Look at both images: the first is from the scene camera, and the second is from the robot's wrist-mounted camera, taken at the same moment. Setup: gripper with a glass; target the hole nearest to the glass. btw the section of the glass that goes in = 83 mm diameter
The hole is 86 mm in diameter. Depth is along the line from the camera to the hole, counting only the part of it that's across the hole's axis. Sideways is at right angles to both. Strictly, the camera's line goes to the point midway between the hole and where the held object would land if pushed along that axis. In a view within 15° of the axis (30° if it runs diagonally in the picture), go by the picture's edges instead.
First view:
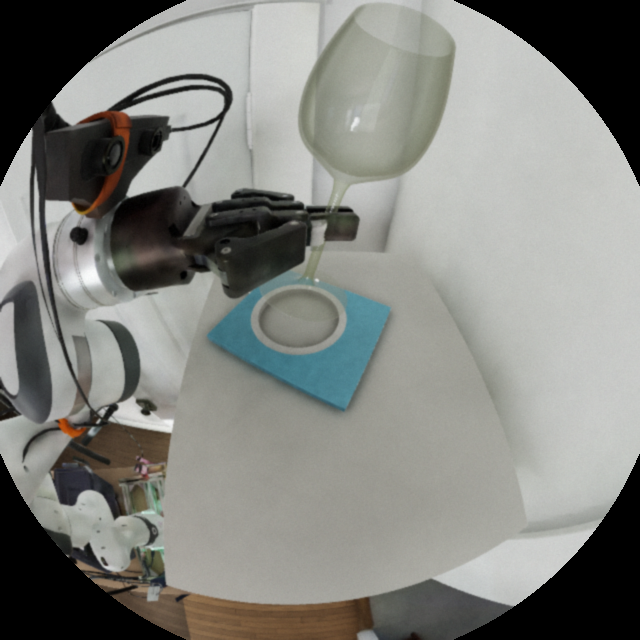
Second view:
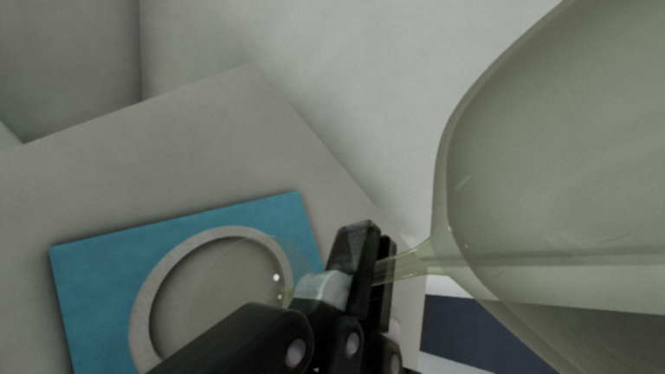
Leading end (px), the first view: (303, 289)
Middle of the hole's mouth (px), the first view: (298, 314)
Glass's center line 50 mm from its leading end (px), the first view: (320, 242)
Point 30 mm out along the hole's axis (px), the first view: (298, 293)
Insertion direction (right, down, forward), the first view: [-0.05, 0.68, 0.73]
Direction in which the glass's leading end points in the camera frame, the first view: [-0.30, 0.68, 0.67]
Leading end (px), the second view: (269, 303)
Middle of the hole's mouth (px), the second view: (230, 297)
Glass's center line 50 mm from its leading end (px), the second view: (328, 286)
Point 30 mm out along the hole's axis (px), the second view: (245, 302)
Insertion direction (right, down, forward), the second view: [-0.66, 0.29, 0.70]
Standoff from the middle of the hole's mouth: 42 mm
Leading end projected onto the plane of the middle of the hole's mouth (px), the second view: (244, 296)
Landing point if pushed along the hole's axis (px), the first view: (303, 320)
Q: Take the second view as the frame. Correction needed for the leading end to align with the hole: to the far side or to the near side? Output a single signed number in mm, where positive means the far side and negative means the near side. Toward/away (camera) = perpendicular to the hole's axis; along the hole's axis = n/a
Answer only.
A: -9
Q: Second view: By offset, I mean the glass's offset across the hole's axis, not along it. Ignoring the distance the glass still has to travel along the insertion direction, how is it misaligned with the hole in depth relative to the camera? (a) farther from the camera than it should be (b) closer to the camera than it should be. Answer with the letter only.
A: a
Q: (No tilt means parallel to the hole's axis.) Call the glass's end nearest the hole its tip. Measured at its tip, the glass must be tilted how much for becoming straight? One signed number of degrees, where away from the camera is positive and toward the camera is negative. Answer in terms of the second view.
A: +2°
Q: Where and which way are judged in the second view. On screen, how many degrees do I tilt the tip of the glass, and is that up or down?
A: 15°, up
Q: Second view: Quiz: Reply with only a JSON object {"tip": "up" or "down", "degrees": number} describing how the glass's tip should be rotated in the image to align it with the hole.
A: {"tip": "up", "degrees": 15}
